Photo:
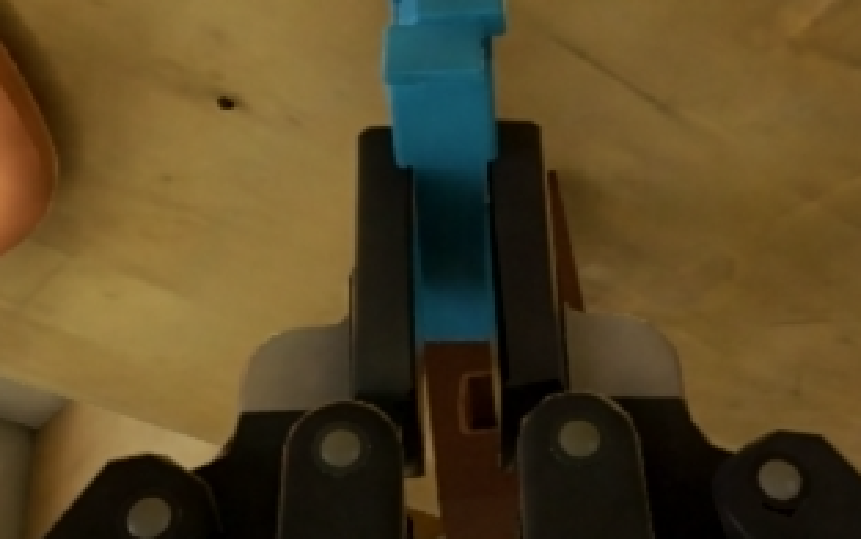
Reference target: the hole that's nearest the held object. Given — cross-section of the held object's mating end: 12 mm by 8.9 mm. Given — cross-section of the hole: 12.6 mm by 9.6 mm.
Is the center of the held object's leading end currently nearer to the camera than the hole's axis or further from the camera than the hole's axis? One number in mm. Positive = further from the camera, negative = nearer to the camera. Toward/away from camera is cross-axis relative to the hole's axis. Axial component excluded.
-2.6
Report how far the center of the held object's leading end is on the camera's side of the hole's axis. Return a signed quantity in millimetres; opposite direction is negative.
2.6
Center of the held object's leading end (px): (460, 316)
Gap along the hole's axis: 27.6 mm
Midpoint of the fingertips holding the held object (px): (451, 168)
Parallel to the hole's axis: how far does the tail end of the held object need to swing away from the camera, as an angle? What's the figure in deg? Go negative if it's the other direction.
-1
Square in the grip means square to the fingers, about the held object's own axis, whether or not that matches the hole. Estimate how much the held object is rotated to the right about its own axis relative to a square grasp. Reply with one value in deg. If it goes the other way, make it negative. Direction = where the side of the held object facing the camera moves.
-1
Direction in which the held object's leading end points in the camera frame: [0.08, 0.67, 0.74]
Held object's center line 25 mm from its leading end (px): (451, 199)
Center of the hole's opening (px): (503, 399)
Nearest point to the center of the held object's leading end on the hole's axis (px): (494, 298)
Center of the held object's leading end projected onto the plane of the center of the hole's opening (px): (472, 416)
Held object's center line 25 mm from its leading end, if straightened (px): (446, 204)
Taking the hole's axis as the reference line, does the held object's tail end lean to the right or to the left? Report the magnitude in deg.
2° right
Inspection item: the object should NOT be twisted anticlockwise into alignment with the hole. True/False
False
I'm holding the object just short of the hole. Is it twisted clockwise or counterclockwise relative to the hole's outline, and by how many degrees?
Clockwise, 6 degrees.
